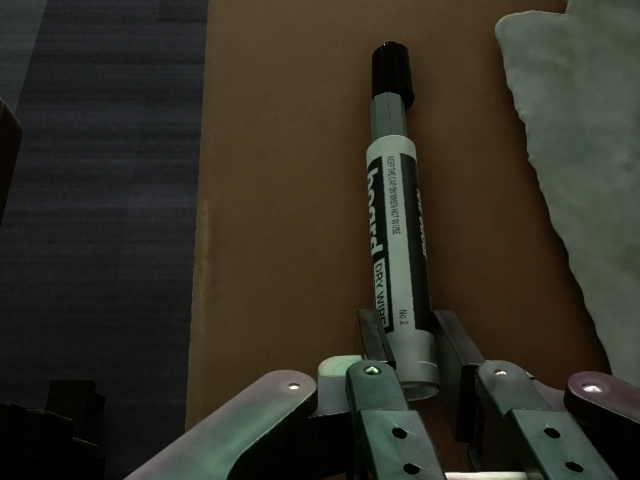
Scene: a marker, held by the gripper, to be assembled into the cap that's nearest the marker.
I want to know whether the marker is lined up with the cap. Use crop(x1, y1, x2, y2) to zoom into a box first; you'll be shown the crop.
crop(310, 60, 450, 200)
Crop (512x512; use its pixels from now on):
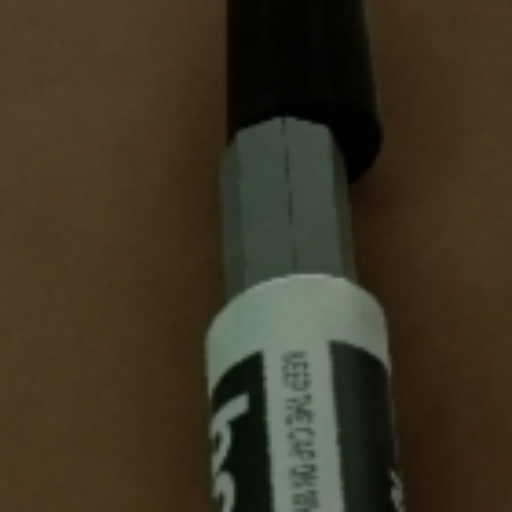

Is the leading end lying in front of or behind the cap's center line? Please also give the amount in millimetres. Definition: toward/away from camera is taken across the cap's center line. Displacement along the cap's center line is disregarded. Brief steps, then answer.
Leading end at (281, 161), cap at (304, 151)
Gap along the axis ≈ 4.2 mm
Pushed straight in, it lands at (279, 132)
Its miss has a component of 22.1 px toward the viewer
Scale that way ≈ 6.01 px/mm
Offset = 22.1 / 6.01 = 3.7 mm
Final answer: In front, 3.7 mm

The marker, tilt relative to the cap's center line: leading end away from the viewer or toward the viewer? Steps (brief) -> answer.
If it were straight, the marker would be seen about 50° from end-on
It's seen about 45° from end-on
Its back end leans 50 - 45 = 5° toward the viewer, so its leading end points away from the viewer
Final answer: Away

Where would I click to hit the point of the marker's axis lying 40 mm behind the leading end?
(304, 452)

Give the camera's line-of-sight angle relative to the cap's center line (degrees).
50 degrees

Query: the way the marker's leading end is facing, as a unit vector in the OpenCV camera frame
[0.01, -0.85, 0.53]
